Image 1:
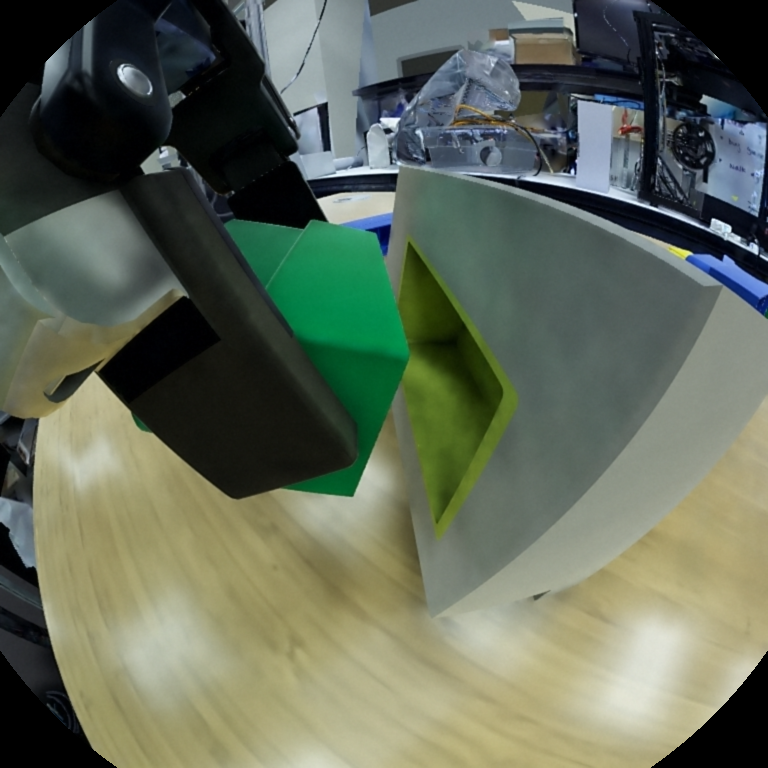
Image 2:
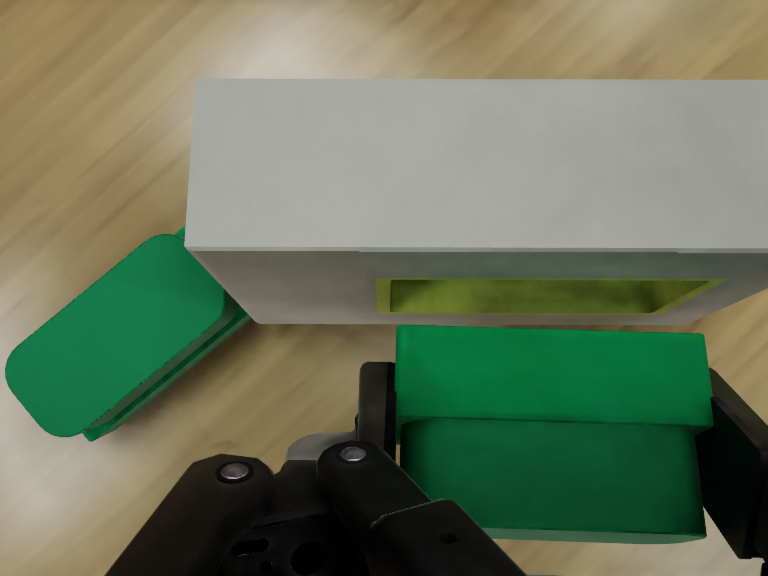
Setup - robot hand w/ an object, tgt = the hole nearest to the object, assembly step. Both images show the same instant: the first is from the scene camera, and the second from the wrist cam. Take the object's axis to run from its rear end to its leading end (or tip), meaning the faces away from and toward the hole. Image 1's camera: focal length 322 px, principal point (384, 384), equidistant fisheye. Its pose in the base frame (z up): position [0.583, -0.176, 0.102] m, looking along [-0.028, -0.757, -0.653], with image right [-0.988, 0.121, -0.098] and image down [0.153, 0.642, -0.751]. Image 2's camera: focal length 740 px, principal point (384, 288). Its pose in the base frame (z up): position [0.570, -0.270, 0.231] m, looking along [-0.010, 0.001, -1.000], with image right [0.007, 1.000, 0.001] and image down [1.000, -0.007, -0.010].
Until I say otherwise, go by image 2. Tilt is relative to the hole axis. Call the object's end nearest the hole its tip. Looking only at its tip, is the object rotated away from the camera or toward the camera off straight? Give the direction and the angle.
Away from the camera, 10°
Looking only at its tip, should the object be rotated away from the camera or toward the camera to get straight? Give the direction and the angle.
Toward the camera, 10°
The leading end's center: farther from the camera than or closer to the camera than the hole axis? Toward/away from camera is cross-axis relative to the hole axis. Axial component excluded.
closer
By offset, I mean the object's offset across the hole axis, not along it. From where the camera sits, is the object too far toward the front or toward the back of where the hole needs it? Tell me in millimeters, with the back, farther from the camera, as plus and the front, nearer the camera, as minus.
-5 mm
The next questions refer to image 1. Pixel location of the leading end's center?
(366, 332)
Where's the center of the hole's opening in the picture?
(422, 353)
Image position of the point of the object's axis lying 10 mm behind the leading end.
(321, 323)
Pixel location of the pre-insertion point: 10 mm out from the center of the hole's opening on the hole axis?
(379, 351)
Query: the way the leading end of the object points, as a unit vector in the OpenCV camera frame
[0.96, 0.16, 0.24]
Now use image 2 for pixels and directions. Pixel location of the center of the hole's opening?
(534, 298)
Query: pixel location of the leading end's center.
(536, 351)
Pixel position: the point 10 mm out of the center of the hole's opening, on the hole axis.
(536, 340)
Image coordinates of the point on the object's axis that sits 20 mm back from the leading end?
(540, 441)
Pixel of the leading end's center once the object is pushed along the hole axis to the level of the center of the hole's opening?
(534, 293)
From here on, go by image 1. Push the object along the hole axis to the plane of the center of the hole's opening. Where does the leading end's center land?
(424, 335)
